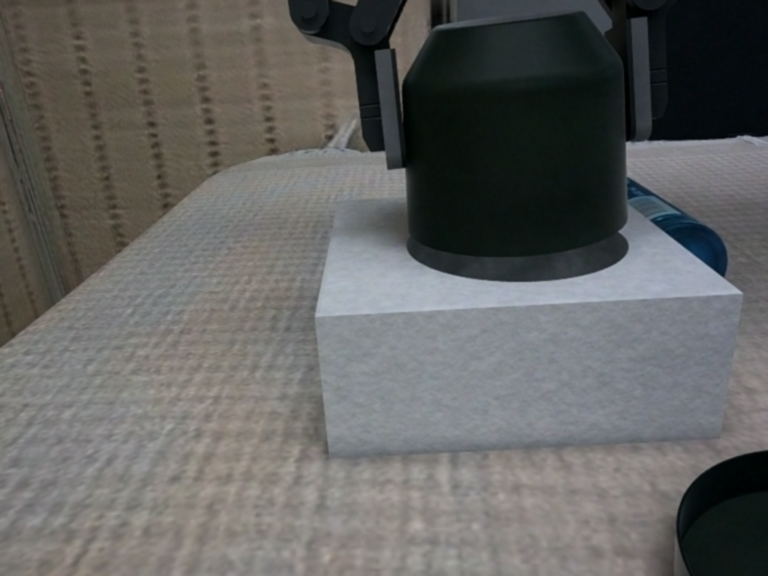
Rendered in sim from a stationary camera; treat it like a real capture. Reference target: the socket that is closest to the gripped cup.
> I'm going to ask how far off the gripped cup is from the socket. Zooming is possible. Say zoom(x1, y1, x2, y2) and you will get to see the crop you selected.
zoom(240, 0, 680, 440)
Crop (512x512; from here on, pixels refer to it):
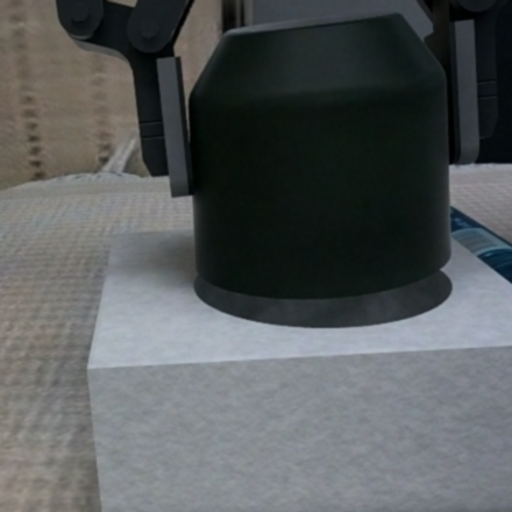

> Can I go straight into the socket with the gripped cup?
Not yet. Swing the gripped cup's tail end 3° right, pivoting on its lower end. Move the gripped cup 1 mm toward the camera. Then guide it straight in.
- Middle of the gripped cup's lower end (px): (319, 253)
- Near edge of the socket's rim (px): (318, 328)
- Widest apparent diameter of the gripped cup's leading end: 256 px
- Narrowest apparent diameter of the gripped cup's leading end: 80 px
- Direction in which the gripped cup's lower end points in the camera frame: [0.11, 0.91, 0.39]
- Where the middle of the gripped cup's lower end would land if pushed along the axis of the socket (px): (318, 279)
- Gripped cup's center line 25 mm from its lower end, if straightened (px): (320, 172)
